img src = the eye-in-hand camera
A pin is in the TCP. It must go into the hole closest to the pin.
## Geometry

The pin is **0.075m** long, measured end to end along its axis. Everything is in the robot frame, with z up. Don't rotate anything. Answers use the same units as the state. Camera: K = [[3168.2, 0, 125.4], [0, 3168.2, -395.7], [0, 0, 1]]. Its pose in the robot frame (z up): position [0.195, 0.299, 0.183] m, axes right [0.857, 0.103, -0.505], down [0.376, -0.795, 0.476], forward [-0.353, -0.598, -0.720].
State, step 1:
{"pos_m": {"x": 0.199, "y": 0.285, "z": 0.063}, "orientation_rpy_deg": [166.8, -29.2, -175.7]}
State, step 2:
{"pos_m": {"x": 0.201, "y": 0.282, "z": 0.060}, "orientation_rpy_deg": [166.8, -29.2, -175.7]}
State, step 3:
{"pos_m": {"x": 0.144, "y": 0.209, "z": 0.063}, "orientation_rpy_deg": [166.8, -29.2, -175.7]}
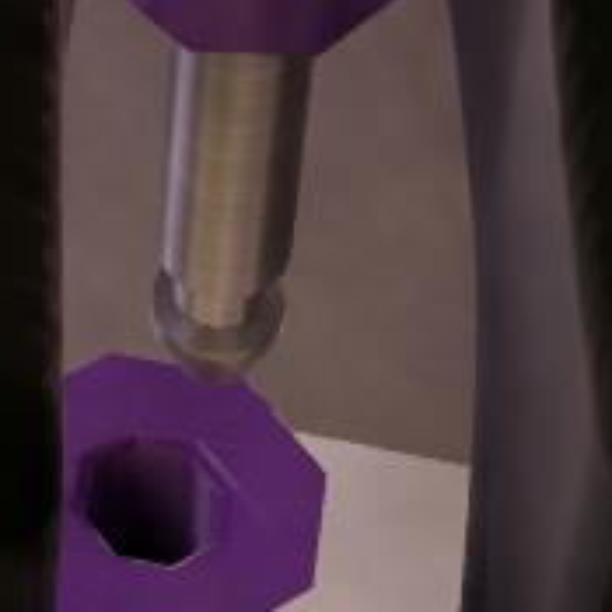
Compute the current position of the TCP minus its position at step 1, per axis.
{"x": -0.055, "y": -0.076, "z": 0.000}

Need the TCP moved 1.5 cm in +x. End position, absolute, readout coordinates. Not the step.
{"x": 0.159, "y": 0.209, "z": 0.063}

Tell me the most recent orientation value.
[166.8, -29.2, -175.7]
